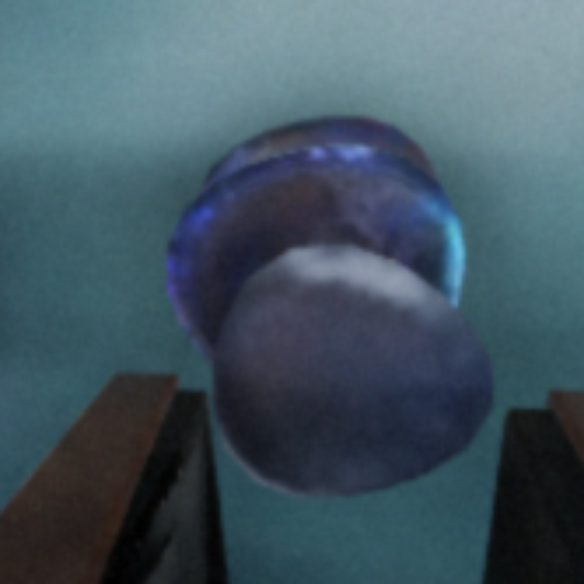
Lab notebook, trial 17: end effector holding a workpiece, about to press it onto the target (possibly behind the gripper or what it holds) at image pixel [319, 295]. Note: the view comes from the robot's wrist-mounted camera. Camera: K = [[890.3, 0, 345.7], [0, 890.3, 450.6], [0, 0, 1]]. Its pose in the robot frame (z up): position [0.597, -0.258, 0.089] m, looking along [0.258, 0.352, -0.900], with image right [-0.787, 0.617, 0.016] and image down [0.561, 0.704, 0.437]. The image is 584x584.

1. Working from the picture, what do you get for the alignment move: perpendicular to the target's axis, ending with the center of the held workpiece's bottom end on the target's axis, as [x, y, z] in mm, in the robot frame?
[-0.8, -4.2, 0.0]

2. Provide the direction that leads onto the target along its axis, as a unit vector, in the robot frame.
[0.00, 0.00, -1.00]

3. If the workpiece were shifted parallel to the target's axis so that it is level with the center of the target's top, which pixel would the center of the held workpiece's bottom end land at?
(344, 341)

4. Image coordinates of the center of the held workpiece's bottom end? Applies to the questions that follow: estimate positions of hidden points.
(346, 379)

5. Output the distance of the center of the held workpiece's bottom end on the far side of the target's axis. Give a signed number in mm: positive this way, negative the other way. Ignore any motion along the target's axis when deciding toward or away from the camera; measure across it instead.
3.7

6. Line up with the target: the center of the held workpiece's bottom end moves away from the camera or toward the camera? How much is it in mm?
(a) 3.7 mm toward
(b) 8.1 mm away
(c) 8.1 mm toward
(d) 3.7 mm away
a

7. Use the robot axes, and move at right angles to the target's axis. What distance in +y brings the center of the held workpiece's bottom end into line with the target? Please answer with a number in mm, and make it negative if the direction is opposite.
-4.2

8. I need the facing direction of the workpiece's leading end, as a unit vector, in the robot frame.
[-0.08, -0.09, -0.99]

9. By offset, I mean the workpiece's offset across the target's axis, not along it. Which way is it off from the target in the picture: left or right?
Right

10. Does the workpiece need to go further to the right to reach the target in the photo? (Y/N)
N

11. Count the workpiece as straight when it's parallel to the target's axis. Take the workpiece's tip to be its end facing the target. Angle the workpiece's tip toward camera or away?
away

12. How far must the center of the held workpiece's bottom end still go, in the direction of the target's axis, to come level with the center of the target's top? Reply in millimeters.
8.2 mm
